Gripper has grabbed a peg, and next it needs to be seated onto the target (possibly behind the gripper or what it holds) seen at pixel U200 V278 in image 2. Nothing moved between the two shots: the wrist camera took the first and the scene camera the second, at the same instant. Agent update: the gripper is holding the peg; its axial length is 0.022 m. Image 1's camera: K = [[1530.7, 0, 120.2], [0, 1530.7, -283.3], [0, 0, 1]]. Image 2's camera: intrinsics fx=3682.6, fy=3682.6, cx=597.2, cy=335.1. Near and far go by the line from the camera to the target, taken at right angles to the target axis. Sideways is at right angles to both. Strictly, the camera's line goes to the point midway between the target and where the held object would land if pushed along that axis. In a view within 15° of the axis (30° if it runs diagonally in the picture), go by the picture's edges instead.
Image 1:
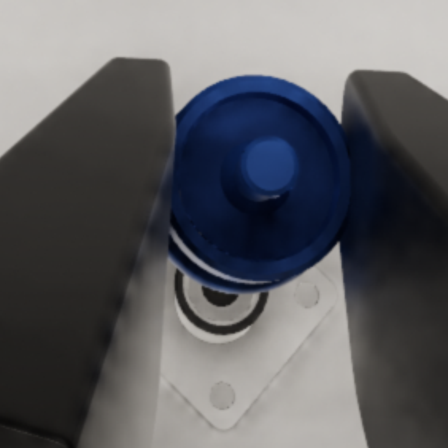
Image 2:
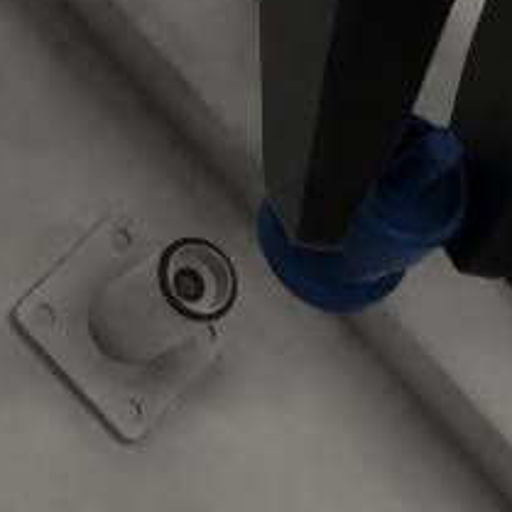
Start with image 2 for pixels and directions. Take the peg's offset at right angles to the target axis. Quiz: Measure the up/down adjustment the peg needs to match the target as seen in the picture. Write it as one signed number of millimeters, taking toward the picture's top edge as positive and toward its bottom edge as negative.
+3.2 mm
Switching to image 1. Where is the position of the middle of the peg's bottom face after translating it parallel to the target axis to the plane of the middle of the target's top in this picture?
[227, 232]
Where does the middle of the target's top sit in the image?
[221, 283]
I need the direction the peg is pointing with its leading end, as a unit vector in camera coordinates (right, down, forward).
[-0.02, 0.37, 0.93]
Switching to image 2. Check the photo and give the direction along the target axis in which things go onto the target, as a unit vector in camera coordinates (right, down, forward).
[-0.56, 0.28, 0.78]
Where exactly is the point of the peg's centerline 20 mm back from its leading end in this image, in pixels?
[434, 153]
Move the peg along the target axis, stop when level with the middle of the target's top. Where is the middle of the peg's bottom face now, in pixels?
[195, 320]
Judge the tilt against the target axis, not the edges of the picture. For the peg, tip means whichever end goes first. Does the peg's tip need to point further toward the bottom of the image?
No
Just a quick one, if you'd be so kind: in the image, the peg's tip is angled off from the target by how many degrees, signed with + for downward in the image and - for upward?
+4.6°
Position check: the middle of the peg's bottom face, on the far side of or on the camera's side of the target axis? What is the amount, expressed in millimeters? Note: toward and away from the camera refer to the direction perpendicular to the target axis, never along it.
Camera's side, 2.9 mm
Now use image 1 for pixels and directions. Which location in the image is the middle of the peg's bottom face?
[238, 192]
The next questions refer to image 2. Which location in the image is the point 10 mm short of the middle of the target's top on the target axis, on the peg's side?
[251, 246]
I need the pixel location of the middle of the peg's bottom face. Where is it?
[327, 240]
